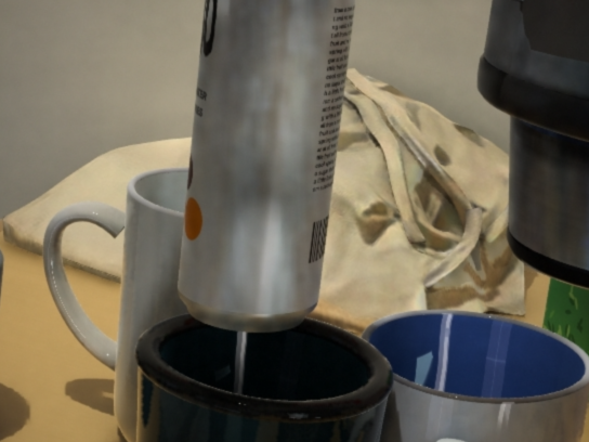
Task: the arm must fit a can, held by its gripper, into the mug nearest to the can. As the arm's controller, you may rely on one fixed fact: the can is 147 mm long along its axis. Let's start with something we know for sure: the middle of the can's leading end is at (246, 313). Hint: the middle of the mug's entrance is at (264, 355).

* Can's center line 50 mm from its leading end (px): (256, 188)
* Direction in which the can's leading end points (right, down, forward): [-0.09, 0.95, 0.29]
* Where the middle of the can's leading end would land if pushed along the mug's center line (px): (240, 364)

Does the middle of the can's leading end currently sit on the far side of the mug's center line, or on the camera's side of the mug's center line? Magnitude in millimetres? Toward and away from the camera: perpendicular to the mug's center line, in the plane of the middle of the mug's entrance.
Camera's side, 12.1 mm

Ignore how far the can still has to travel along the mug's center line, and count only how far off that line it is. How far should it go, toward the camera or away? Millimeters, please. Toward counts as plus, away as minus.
-12.1 mm

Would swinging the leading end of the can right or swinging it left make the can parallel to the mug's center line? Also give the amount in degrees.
Left, 2°

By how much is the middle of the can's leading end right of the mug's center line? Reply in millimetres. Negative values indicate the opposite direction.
-9.2

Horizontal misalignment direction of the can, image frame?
left
